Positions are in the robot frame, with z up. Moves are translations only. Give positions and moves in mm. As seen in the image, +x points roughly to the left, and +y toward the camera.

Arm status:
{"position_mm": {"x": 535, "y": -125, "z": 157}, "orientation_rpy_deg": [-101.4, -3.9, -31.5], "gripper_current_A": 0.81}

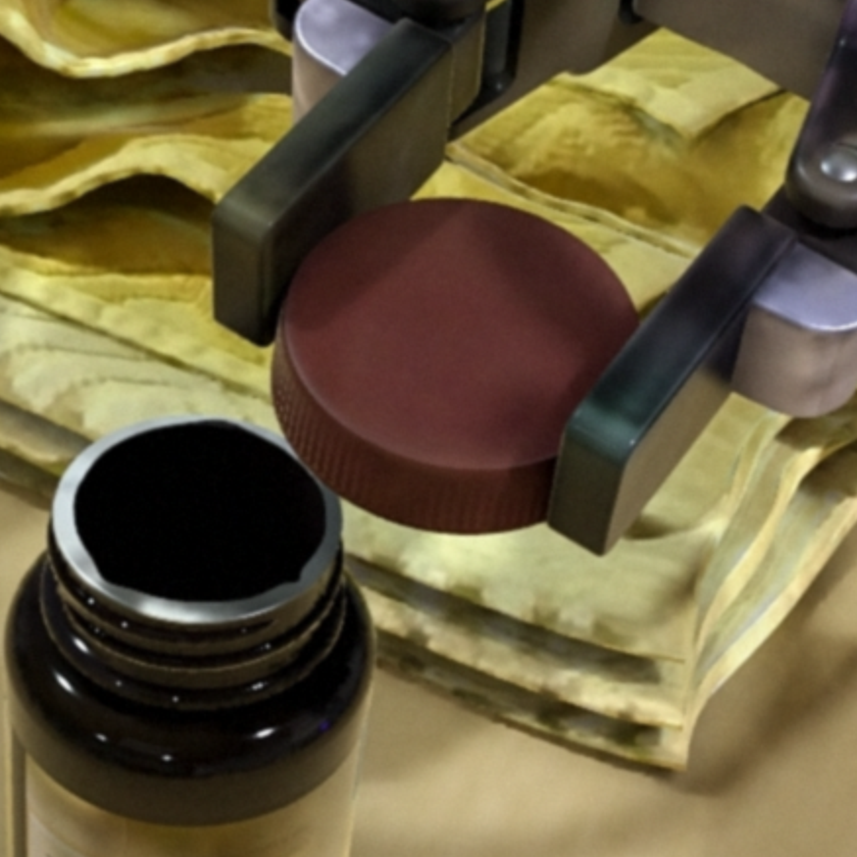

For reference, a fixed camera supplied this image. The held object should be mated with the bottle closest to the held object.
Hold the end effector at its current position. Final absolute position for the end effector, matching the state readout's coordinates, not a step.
{"x": 535, "y": -125, "z": 157}
